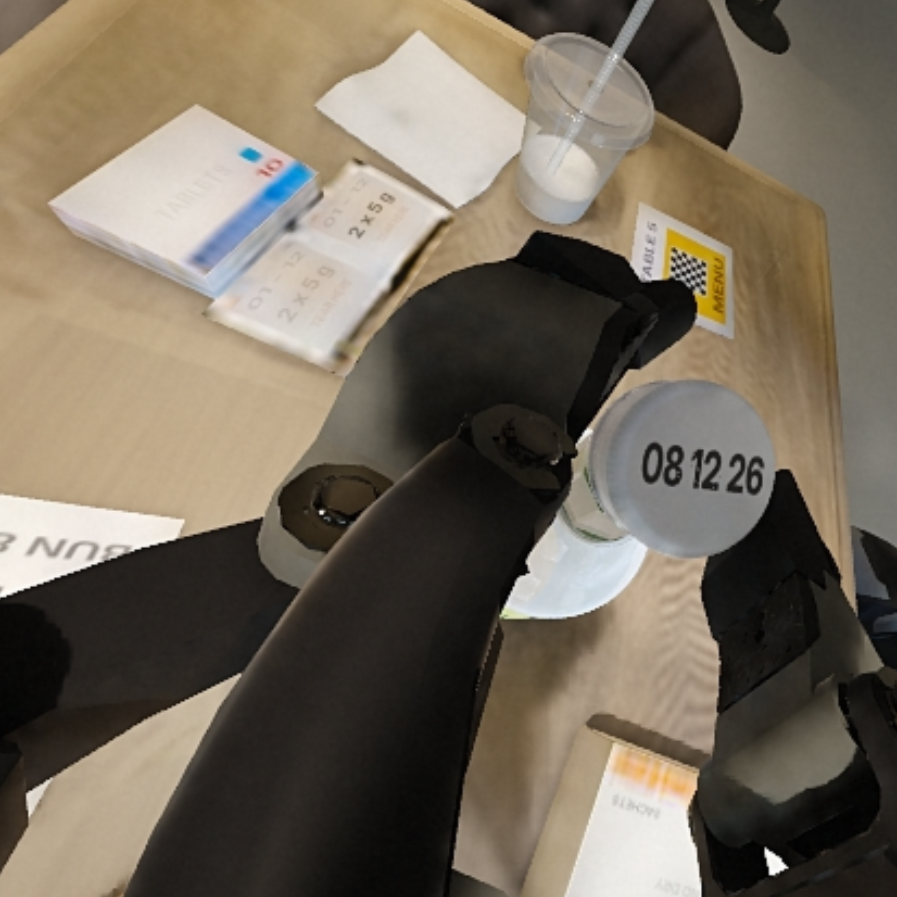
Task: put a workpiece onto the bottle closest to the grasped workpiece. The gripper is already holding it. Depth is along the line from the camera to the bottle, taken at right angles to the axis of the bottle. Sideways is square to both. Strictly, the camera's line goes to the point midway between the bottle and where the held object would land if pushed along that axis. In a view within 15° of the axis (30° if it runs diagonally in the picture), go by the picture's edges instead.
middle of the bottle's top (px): (631, 473)
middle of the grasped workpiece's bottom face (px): (663, 458)
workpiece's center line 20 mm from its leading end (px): (696, 467)
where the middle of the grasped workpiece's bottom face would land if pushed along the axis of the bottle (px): (632, 475)
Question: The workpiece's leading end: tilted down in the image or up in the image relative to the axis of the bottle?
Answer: up
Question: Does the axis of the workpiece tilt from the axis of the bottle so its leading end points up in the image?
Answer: yes
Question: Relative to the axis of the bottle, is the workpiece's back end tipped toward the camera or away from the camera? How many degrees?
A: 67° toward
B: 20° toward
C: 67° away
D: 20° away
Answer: B
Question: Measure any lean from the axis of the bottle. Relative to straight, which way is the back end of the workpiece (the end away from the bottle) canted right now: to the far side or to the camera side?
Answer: Camera side
